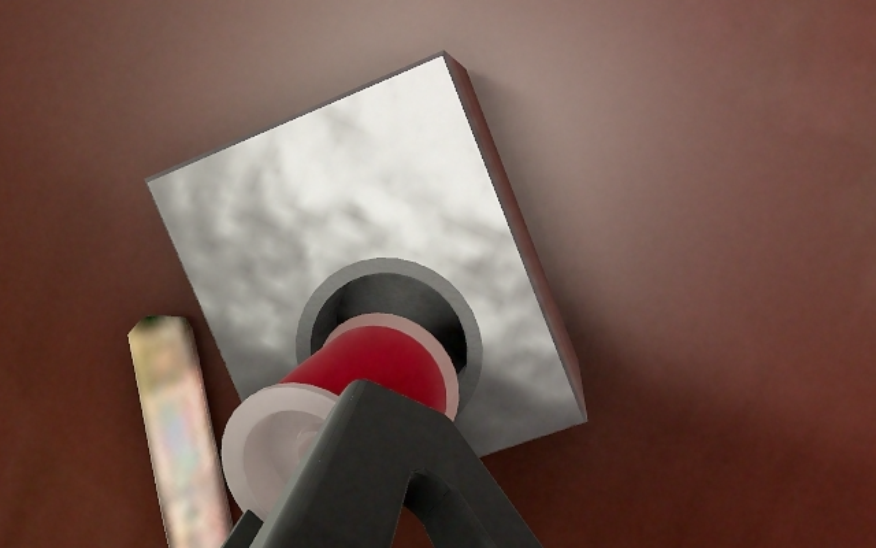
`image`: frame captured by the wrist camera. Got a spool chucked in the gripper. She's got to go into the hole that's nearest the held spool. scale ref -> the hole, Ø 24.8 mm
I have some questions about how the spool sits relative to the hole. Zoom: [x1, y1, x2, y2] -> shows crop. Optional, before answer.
[200, 150, 590, 540]
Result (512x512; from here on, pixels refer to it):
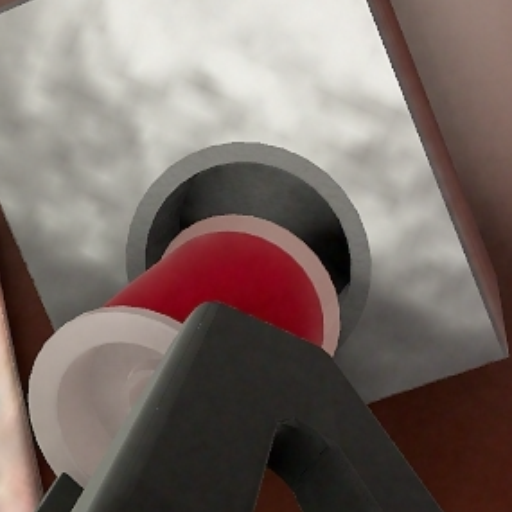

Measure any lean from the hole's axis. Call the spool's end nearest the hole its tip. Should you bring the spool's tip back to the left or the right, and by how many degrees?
The left, 11°

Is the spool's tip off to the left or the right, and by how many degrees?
The right, 11°

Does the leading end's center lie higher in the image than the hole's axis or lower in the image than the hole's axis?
lower

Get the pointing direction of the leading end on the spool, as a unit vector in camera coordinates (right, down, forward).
[0.32, -0.28, 0.91]

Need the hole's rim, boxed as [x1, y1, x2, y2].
[145, 162, 350, 364]

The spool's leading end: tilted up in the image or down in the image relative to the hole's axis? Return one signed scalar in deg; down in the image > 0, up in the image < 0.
-7

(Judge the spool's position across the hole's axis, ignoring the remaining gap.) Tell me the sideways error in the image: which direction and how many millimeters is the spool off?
Right, 1.0 mm

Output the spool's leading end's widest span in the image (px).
198 px

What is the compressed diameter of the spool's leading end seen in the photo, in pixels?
168 px

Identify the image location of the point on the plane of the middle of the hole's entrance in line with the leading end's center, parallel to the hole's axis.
x=255, y=294

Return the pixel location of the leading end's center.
x=247, y=306
